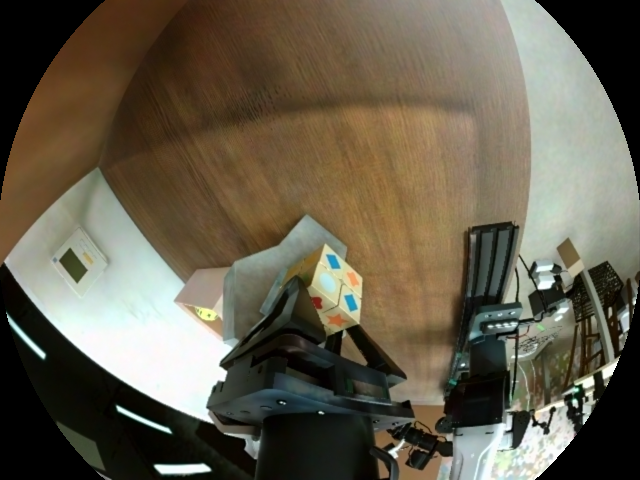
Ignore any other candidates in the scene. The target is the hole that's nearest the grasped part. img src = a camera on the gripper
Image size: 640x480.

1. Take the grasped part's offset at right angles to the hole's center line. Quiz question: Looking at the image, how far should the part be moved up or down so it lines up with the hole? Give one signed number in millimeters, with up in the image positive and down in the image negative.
+3.4 mm
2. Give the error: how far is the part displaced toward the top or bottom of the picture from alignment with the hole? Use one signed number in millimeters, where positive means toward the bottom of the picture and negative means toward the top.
+3.4 mm
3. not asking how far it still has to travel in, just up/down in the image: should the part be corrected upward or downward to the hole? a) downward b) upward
b
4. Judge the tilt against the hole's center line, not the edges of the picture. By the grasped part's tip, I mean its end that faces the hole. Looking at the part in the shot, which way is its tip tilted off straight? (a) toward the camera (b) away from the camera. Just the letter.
a
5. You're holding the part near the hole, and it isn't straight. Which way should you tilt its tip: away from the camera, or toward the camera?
away
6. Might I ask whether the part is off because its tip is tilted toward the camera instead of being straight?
Yes
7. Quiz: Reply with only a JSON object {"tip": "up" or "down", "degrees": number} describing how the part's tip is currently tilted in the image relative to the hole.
{"tip": "down", "degrees": 2}
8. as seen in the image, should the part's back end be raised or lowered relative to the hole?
it should be lowered.
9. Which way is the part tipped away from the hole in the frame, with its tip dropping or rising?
dropping
